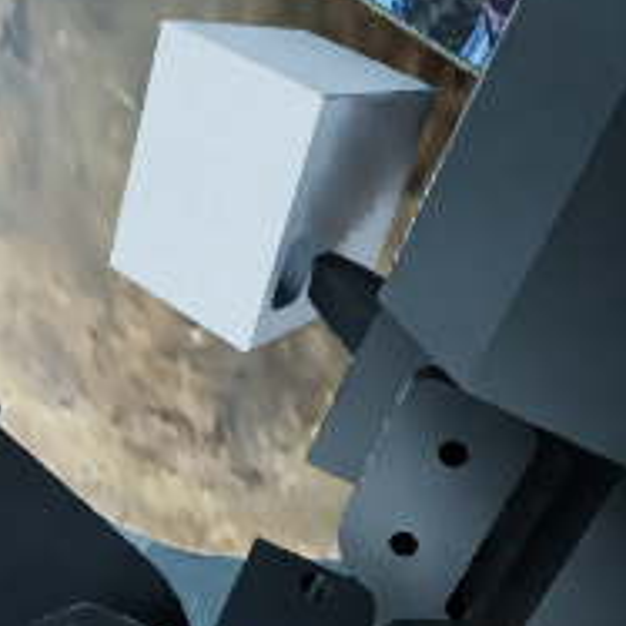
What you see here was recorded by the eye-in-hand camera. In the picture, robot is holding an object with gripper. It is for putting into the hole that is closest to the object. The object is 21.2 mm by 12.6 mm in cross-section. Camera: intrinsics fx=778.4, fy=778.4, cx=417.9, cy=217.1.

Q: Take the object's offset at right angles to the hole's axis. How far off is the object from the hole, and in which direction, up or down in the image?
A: 2 mm up

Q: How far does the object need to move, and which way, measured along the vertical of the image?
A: 2 mm toward the bottom

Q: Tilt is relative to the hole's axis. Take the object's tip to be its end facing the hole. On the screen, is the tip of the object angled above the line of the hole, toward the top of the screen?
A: Yes

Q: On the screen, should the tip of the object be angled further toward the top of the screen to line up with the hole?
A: No

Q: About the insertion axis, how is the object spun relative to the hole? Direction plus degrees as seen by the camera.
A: CCW 12.0°

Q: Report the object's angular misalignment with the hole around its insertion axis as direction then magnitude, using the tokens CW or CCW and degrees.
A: CCW 12.0

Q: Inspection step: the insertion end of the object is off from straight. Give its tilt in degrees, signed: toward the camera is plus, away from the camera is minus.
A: -7.8°

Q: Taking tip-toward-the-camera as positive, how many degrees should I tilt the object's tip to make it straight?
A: 7.8 degrees
